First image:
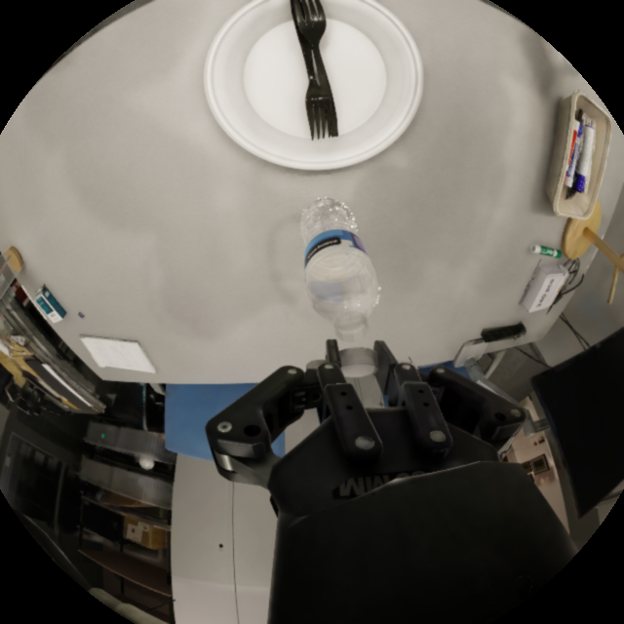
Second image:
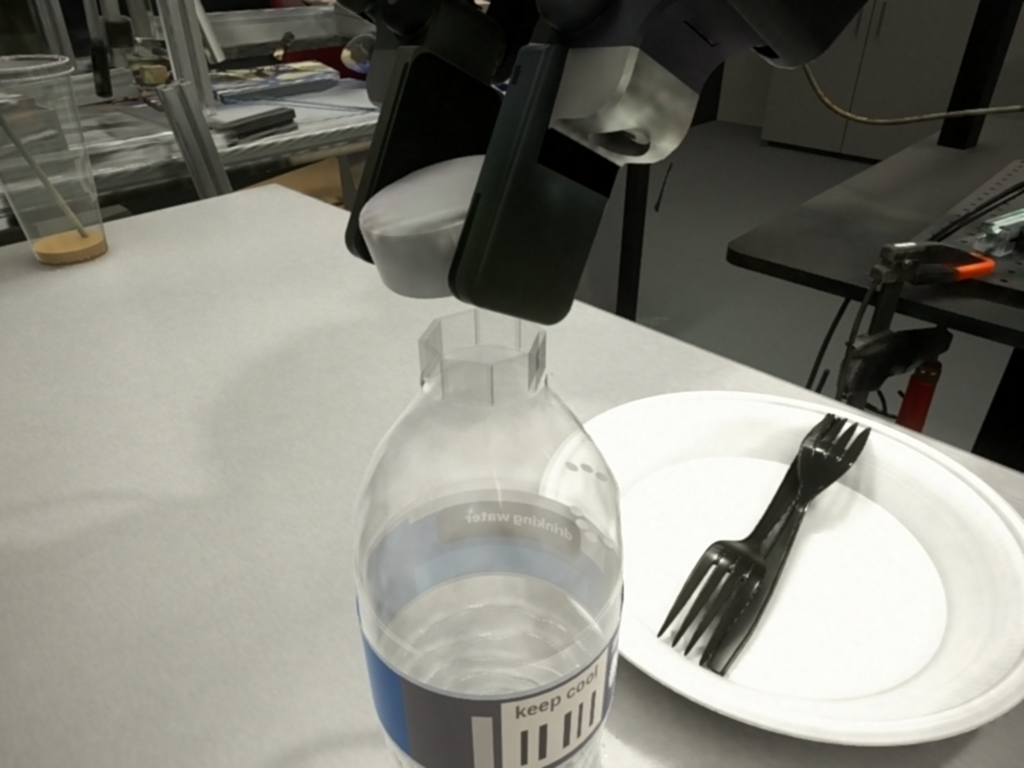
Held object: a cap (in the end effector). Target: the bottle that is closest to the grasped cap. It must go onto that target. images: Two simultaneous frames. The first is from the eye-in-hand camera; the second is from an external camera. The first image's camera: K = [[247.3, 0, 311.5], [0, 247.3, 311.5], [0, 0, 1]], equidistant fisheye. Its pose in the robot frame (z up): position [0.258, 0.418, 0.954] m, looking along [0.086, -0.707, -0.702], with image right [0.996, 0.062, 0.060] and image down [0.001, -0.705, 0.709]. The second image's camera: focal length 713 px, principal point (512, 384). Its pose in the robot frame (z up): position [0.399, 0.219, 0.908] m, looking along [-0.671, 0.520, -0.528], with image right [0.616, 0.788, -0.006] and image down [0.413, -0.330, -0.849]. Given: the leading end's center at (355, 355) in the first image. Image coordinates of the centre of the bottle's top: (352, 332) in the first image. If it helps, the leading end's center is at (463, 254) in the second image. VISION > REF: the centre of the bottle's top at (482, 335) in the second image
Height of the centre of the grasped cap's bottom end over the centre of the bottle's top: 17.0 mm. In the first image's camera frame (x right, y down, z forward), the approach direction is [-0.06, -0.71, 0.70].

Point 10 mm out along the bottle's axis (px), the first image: (355, 343)
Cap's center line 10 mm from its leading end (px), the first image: (356, 369)
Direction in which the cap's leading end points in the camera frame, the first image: [0.03, -0.86, 0.51]
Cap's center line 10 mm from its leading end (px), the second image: (446, 201)
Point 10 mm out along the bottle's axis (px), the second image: (481, 286)
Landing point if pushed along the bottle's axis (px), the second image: (467, 340)
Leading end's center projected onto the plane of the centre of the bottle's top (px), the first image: (351, 335)

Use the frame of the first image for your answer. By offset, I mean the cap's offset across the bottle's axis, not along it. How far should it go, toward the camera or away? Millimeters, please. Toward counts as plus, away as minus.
+3.3 mm

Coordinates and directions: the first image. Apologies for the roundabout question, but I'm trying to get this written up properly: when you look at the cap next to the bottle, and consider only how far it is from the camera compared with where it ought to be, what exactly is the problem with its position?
It's too far from the camera

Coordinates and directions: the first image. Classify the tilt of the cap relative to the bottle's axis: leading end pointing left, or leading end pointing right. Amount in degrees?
Right, 8.2 degrees

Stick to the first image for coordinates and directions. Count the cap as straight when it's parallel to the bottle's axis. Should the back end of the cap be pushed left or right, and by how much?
Right, 8.2°

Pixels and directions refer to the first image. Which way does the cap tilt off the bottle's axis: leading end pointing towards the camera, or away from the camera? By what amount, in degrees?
Towards, 12.3 degrees

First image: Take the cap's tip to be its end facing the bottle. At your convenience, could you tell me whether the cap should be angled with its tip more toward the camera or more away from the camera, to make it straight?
Away

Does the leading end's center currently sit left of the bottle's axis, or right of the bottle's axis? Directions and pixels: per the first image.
Left

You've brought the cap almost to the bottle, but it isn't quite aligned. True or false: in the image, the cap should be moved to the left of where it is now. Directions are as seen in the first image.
False

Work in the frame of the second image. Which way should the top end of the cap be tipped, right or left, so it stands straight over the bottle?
It should be tipped right.

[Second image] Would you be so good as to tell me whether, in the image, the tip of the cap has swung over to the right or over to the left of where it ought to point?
It has swung 14.0° over to the right.

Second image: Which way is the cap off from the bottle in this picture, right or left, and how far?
Left, 3.0 mm

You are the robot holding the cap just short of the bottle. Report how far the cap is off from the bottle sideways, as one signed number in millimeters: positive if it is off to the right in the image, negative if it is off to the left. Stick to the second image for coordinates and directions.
-3.0 mm
